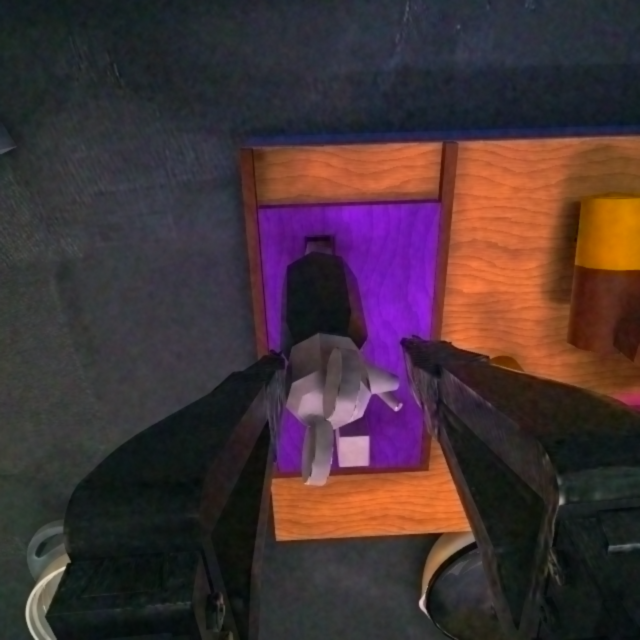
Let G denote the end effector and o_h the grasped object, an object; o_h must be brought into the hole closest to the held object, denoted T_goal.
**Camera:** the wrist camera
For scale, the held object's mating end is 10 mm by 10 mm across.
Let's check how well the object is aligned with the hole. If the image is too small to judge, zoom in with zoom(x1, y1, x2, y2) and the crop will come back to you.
zoom(260, 220, 360, 320)
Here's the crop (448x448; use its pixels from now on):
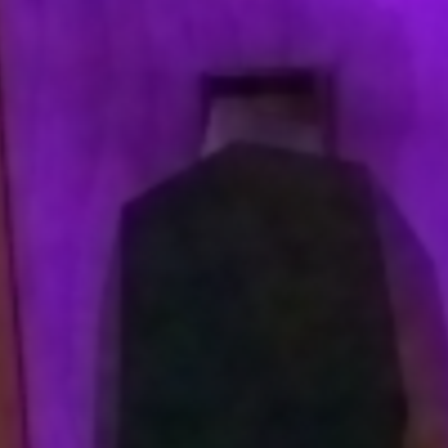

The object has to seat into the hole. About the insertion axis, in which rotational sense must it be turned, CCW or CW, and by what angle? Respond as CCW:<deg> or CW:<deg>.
CCW:14

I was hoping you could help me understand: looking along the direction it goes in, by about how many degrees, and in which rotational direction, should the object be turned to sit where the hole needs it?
14° counterclockwise

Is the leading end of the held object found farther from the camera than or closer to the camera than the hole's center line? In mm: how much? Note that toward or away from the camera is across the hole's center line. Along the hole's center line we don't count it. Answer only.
0.0 mm

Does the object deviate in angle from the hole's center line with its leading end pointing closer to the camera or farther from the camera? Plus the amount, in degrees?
Closer, 11°

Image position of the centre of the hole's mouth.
(271, 135)

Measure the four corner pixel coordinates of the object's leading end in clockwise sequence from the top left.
(219, 96), (307, 113), (286, 189), (200, 173)

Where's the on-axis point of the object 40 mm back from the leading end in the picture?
(273, 398)

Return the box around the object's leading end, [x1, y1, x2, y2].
[200, 96, 307, 189]

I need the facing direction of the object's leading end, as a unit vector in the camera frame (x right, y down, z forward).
[-0.04, -0.60, 0.80]

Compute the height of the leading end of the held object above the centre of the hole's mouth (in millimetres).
1.6 mm

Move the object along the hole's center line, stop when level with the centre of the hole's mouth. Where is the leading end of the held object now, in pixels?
(252, 138)
